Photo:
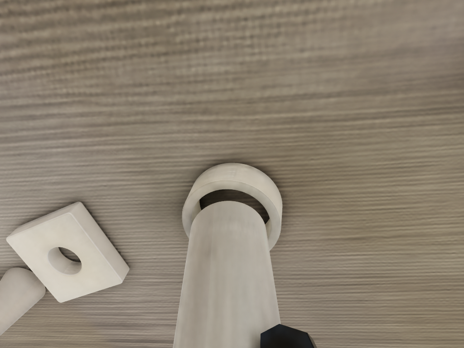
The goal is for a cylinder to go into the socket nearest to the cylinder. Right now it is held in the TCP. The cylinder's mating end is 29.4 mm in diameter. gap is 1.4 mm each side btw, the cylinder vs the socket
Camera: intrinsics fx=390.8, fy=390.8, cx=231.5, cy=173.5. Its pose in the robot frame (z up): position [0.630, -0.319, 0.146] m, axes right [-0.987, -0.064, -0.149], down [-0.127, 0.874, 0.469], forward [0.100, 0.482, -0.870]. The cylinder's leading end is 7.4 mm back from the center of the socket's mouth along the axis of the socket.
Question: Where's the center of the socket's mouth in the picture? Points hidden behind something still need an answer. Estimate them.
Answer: [230, 224]
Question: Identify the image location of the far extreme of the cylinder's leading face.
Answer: [221, 261]
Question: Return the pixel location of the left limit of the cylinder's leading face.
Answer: [191, 225]
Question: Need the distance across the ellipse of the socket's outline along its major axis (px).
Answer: 80 px
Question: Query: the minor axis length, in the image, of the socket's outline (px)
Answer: 65 px
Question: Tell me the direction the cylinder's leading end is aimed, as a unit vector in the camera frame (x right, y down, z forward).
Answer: [-0.01, -0.44, 0.90]
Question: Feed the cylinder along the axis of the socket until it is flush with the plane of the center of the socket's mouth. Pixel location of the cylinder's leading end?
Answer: [231, 221]
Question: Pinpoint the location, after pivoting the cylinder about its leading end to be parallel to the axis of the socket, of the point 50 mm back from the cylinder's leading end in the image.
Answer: [200, 339]
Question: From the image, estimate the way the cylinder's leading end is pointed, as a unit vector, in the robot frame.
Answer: [0.16, 0.05, -0.99]
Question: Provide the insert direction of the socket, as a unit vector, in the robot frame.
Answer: [0.00, 0.00, -1.00]
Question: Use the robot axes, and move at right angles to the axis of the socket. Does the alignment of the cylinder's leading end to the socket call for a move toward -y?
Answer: No
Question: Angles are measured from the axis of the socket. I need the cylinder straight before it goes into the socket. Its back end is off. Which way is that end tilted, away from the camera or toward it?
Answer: Toward the camera.
